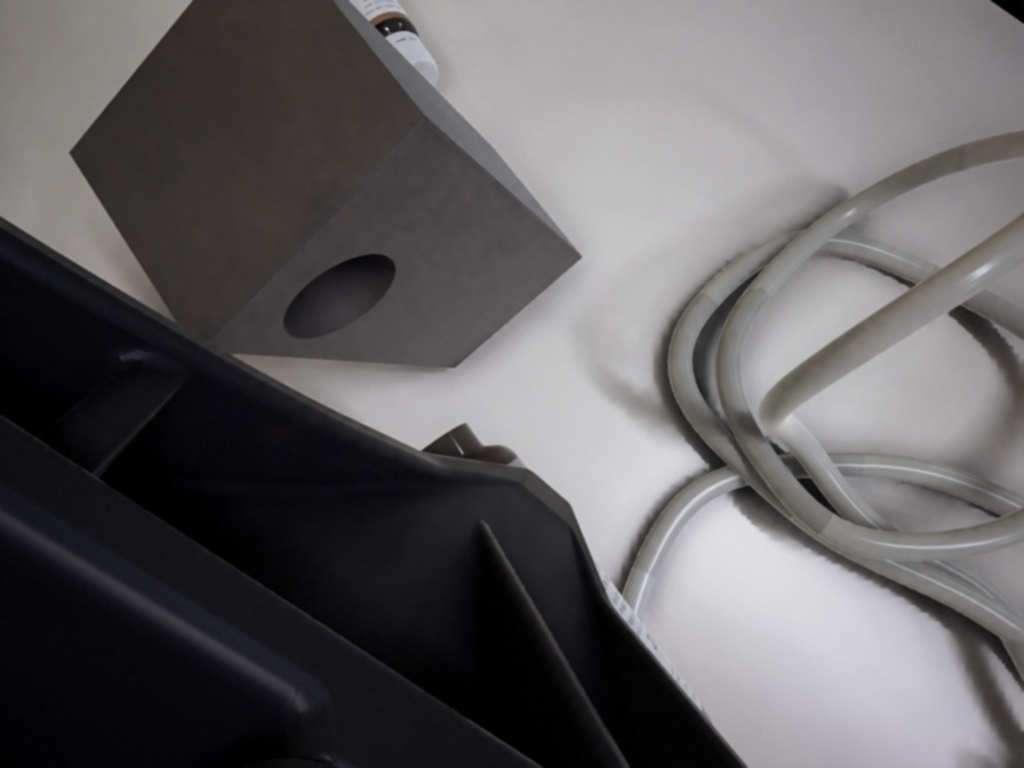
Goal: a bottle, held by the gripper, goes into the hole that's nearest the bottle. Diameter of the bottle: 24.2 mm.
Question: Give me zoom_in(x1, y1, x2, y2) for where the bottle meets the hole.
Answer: zoom_in(160, 170, 530, 540)
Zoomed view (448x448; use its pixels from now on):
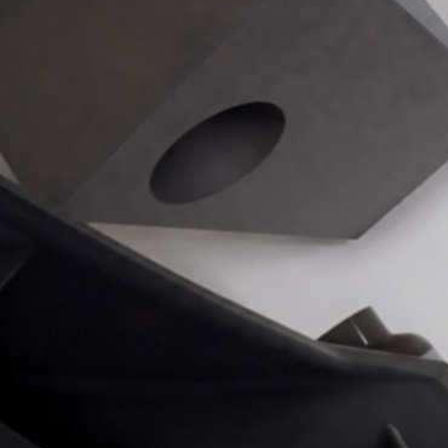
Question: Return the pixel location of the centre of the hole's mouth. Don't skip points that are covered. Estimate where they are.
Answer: (220, 155)
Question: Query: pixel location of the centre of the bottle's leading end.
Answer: (328, 337)
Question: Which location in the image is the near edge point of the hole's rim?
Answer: (198, 123)
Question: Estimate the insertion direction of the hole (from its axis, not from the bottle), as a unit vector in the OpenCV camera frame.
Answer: [-0.59, -0.78, 0.20]
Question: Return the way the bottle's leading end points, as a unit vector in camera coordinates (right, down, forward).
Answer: [-0.60, -0.80, 0.11]
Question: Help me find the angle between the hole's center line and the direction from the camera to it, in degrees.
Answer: 64°
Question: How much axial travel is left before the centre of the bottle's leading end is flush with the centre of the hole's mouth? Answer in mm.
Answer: 35.6 mm
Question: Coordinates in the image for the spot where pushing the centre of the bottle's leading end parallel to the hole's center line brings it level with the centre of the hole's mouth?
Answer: (204, 159)
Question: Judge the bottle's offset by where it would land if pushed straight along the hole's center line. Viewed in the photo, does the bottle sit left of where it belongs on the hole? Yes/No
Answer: Yes
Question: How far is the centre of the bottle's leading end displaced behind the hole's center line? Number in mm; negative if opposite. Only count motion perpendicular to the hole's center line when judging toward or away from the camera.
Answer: -1.6
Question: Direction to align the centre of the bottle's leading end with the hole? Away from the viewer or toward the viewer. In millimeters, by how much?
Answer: away, 1.6 mm
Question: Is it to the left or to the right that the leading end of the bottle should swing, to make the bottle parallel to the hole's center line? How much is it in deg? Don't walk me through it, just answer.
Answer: right, 1°
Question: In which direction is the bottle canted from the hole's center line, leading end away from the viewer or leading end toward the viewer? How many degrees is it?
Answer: toward, 5°
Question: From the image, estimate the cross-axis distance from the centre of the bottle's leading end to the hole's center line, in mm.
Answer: 3.0 mm
